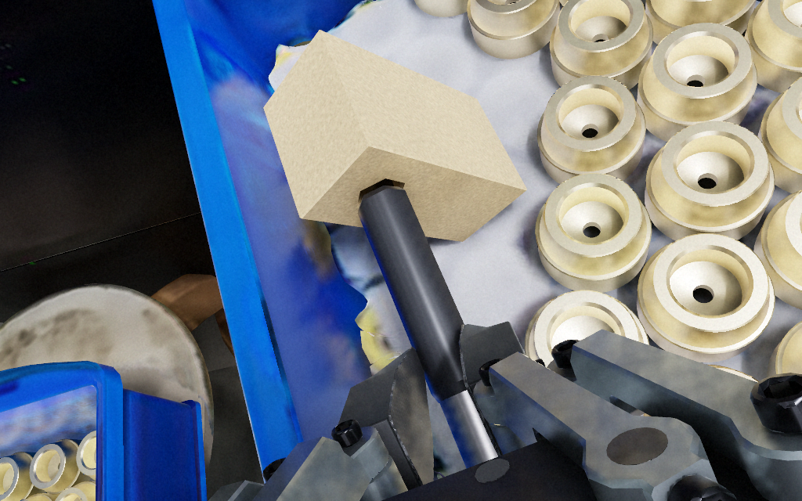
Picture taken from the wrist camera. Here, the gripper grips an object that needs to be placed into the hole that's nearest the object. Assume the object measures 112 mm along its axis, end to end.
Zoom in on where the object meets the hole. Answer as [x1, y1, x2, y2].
[230, 150, 500, 420]
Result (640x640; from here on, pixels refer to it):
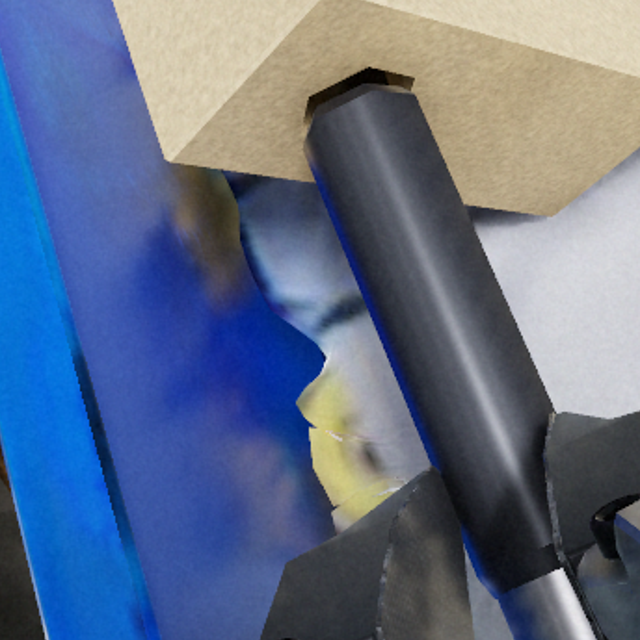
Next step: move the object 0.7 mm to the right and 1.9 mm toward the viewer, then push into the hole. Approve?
Not yet. That move goes the wrong way. Tilt the object's tail end 8.4° toward the viewer, pivoting on its leading end. Move the object 0.7 mm to the right and 1.9 mm away from the viewer. Then slide it straight in.
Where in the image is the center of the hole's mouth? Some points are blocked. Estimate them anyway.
x=357, y=106
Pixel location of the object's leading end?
x=352, y=109
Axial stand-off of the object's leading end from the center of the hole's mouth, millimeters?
1.2 mm
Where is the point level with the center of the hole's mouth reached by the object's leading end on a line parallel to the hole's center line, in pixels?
x=349, y=101
